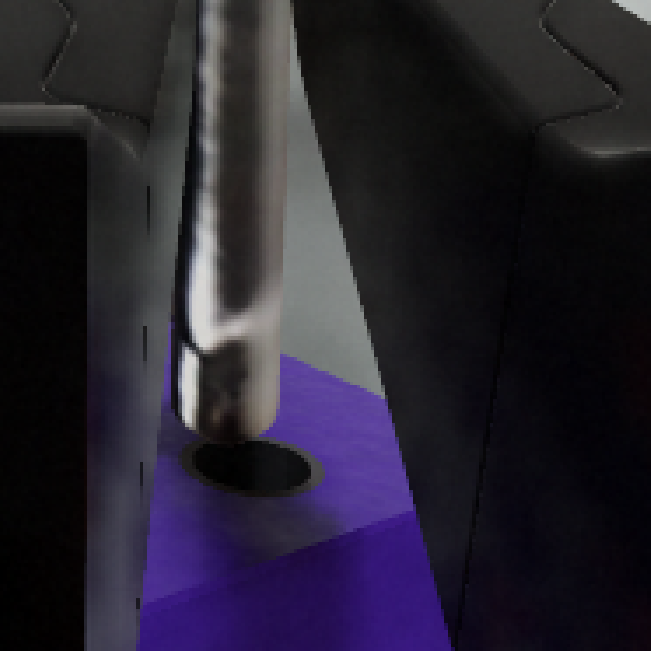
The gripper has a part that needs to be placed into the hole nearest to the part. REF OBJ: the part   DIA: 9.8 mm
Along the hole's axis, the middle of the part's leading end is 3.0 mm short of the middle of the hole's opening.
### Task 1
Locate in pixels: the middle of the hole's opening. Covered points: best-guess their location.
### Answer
[251, 464]
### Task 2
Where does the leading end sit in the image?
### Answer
[223, 422]
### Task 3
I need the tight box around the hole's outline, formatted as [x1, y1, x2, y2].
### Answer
[192, 439, 311, 491]
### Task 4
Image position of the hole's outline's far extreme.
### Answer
[251, 439]
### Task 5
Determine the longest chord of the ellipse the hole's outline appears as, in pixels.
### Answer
120
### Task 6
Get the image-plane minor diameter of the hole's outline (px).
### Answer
50
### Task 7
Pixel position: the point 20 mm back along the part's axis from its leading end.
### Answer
[229, 217]
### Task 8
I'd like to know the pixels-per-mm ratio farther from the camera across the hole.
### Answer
4.7
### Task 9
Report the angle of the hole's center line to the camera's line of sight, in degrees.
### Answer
69
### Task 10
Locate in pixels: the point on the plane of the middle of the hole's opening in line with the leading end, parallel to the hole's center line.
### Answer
[222, 457]
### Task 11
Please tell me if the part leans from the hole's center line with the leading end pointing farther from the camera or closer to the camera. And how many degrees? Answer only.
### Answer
17° farther
